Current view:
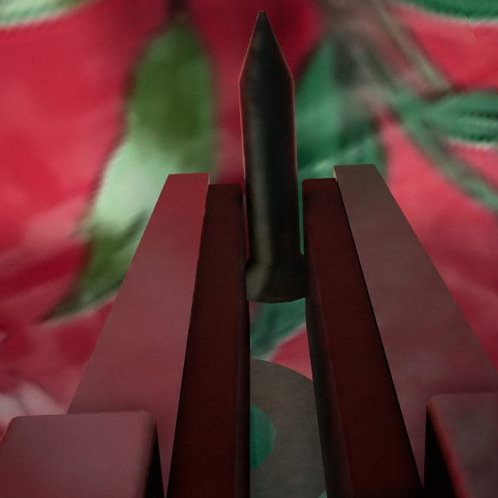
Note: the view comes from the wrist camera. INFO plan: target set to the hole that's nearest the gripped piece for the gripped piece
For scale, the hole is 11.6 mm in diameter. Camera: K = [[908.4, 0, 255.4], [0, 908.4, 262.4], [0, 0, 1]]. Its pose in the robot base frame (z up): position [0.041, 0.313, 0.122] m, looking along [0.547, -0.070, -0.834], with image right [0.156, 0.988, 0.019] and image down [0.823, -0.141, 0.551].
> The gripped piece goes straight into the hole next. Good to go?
Not yet. Tilt the gripped piece's back end 8° toward the viewer, pivoting on its leading end. Shift the gripped piece 6 mm to the left. Then push it straight in.
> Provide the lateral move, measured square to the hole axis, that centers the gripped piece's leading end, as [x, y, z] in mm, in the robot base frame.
[-0.7, -6.4, 0.1]
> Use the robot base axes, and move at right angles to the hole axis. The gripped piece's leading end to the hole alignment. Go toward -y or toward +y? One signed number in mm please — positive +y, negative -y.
-6
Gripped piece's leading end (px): (276, 282)
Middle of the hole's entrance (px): (220, 436)
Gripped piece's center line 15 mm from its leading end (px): (267, 122)
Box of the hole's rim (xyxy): [163, 398, 276, 478]
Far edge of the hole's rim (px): (219, 398)
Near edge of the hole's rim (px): (221, 479)
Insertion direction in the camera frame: [0.05, 0.83, 0.55]
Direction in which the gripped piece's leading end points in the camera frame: [0.06, 0.90, 0.42]
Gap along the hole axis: 19 mm
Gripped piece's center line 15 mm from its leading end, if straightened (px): (269, 132)
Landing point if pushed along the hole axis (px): (283, 433)
